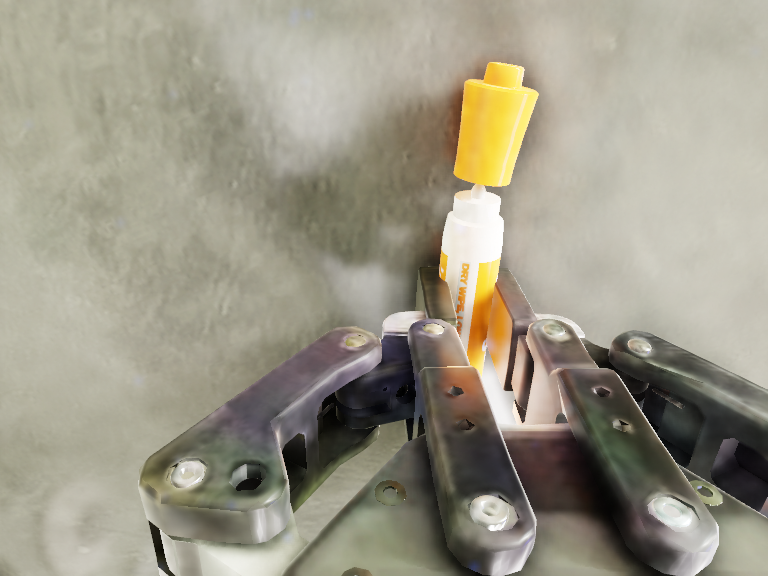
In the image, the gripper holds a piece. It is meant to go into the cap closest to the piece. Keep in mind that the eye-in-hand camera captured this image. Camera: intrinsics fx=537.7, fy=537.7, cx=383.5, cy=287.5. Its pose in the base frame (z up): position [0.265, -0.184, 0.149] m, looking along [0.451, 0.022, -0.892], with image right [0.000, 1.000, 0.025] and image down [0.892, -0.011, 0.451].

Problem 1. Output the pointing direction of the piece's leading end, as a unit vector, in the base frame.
[-1.00, 0.04, 0.02]
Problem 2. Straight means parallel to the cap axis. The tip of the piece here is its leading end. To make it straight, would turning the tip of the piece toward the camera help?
No
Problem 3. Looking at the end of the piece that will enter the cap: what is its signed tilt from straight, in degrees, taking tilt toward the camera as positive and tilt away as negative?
2°
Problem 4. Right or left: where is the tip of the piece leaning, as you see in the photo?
left
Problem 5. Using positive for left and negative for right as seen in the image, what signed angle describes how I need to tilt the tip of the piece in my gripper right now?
-5°
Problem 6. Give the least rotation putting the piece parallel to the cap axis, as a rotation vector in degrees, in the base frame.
[0, -1, -5]
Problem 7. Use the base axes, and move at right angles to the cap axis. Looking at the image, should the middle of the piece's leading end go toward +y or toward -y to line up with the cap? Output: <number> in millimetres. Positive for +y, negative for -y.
0
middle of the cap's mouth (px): [481, 177]
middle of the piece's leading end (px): [479, 183]
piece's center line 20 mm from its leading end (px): [470, 250]
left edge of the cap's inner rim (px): [456, 172]
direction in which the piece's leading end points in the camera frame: [0.04, -0.88, -0.47]
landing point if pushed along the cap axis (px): [480, 177]
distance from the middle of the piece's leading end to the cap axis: 0 mm
